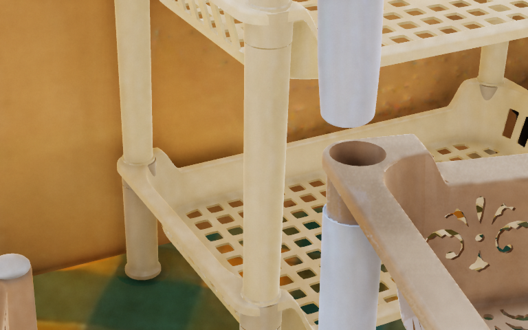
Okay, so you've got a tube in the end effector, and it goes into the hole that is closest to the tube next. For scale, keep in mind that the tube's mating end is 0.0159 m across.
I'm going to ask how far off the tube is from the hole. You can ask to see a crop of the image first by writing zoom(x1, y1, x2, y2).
zoom(270, 0, 520, 250)
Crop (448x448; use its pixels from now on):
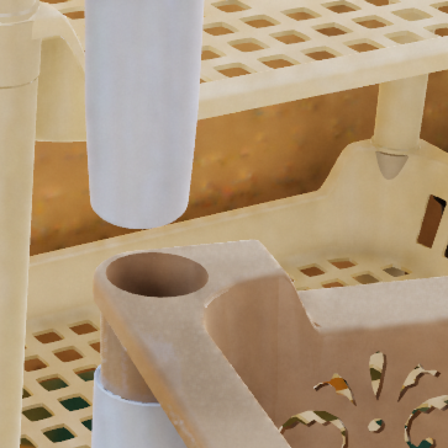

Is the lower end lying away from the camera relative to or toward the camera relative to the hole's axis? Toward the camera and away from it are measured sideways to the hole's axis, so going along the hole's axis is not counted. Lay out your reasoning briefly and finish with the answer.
Lower end at (139, 202), hole at (157, 274)
Gap along the axis ≈ 13.2 mm
Pushed straight in, it lands at (134, 278)
Its miss has a component of 4.8 px toward the camera
Scale that way ≈ 2.78 px/mm
Offset = 4.8 / 2.78 = 1.7 mm
=> toward

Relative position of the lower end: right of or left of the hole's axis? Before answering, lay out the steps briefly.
Lower end at (139, 202), hole at (157, 274)
Gap along the axis ≈ 13.2 mm
Pushed straight in, it lands at (134, 278)
Its miss has a component of 22.3 px left
Scale that way ≈ 6.33 px/mm
Offset = 22.3 / 6.33 = 3.5 mm
=> left

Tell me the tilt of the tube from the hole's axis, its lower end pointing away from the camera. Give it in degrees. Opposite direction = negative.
10
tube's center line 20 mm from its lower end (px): (141, 91)
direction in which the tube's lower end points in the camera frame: [0.03, 0.80, 0.60]
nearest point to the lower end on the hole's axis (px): (162, 199)
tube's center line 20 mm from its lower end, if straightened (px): (146, 81)
